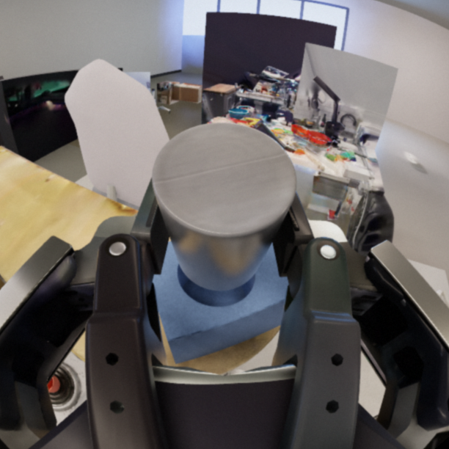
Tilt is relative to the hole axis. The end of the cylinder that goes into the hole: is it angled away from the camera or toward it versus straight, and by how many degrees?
Away from the camera, 18°
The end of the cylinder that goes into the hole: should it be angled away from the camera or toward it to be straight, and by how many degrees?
Toward the camera, 18°
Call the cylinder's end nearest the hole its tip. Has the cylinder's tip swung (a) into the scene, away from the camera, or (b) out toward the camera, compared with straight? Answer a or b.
a
